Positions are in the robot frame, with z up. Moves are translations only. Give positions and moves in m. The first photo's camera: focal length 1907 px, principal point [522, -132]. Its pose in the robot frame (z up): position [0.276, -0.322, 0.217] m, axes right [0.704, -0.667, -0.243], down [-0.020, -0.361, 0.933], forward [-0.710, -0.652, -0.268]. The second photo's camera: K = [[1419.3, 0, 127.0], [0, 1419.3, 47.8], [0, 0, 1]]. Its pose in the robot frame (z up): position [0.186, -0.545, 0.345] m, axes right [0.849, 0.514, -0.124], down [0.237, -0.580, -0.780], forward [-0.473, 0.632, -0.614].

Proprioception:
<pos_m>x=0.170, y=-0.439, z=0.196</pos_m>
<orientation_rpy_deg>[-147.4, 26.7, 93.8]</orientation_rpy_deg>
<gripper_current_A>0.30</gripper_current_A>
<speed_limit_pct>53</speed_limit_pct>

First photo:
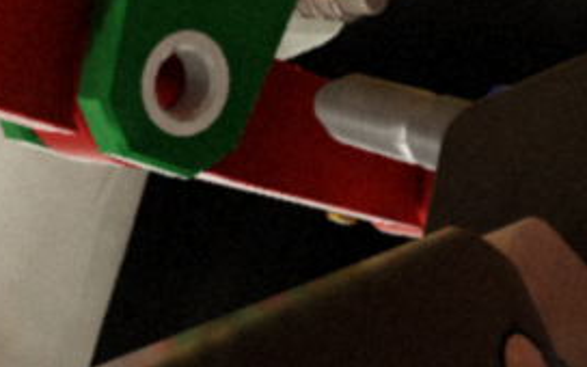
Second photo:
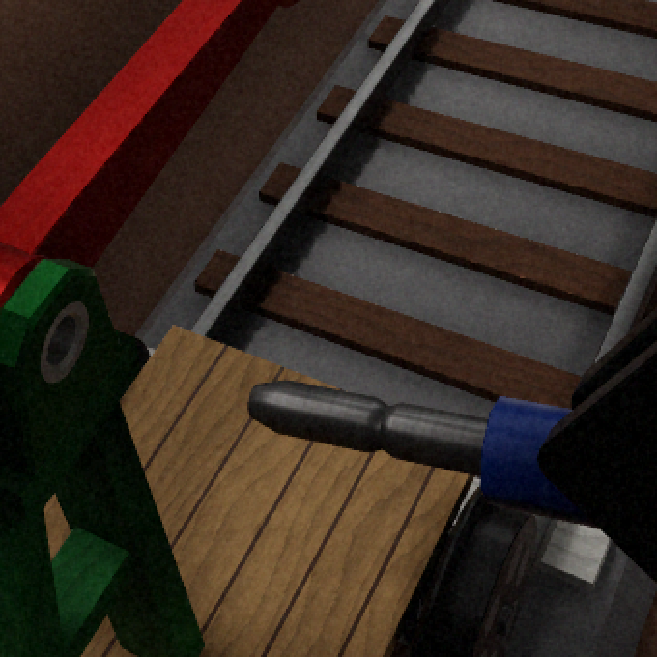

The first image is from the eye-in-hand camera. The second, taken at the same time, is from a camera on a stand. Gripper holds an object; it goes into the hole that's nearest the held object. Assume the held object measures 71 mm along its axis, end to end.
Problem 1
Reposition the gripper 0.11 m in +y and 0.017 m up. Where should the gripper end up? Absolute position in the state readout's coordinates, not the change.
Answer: x=0.170, y=-0.329, z=0.213

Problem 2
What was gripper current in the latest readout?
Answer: 0.30 A
